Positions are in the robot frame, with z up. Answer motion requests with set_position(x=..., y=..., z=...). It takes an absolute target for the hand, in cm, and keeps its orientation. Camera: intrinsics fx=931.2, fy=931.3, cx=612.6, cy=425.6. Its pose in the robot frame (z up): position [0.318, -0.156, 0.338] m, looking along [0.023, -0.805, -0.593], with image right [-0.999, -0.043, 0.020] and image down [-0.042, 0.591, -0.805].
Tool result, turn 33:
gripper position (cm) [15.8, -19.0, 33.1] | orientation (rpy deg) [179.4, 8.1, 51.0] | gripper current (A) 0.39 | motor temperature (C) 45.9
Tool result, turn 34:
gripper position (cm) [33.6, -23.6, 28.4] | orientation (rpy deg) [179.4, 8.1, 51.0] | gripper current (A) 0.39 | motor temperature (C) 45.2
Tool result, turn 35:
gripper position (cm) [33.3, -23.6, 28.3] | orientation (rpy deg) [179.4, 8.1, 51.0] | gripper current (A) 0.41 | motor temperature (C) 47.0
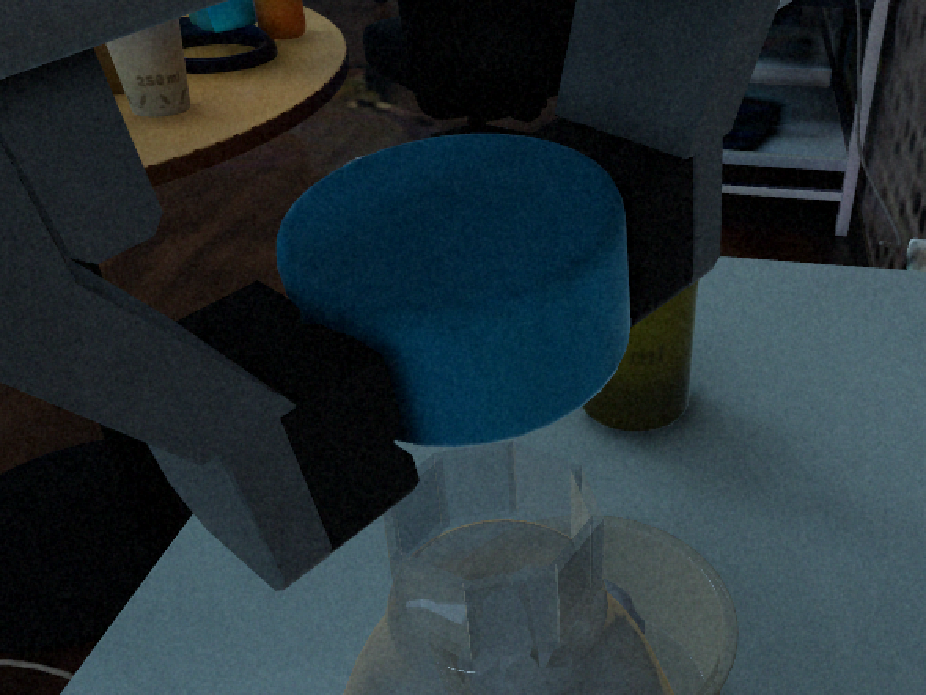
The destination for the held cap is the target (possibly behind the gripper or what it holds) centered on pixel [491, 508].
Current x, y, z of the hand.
[33.3, -23.6, 28.3]
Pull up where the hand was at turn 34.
[33.6, -23.6, 28.4]
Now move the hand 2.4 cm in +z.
set_position(x=33.3, y=-23.6, z=30.7)
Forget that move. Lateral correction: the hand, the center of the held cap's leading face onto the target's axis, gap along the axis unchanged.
set_position(x=33.3, y=-23.6, z=28.3)
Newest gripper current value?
0.41 A
